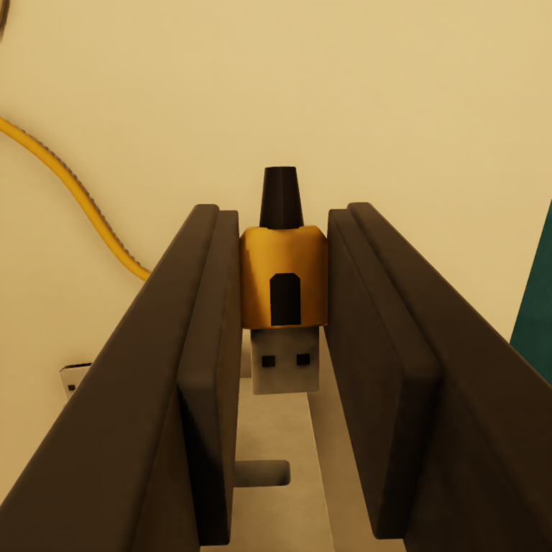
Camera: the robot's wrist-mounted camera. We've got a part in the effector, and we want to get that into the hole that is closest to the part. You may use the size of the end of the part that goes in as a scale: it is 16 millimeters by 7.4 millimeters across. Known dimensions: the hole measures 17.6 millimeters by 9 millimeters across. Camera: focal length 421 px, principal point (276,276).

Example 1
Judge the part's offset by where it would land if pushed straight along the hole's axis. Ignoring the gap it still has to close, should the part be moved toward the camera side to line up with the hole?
No

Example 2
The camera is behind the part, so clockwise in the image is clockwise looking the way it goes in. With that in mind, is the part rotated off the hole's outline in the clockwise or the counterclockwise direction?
It's rotated off in the counterclockwise direction.

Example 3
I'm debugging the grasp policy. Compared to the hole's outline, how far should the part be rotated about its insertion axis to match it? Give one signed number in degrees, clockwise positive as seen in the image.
3°

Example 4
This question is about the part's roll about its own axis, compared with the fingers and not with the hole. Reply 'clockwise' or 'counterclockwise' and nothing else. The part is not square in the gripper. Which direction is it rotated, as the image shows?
counterclockwise

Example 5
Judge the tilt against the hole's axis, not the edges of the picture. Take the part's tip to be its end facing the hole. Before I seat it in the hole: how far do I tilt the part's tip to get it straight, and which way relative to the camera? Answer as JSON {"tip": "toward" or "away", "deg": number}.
{"tip": "away", "deg": 6}

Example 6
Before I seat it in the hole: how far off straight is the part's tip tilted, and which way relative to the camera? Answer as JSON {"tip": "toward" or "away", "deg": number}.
{"tip": "toward", "deg": 6}

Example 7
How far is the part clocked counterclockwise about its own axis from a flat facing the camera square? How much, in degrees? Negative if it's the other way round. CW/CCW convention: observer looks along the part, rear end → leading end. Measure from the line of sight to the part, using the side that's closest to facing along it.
5

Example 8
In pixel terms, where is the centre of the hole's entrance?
(254,473)

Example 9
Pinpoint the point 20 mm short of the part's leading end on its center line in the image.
(282,280)

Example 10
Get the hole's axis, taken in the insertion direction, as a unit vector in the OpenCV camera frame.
[0.02, 0.96, 0.28]

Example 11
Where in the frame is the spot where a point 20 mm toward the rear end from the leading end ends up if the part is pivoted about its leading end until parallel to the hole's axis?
(284,283)

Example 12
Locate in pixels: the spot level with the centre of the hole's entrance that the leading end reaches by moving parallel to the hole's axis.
(287,536)

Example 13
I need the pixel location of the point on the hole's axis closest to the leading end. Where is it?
(250,345)
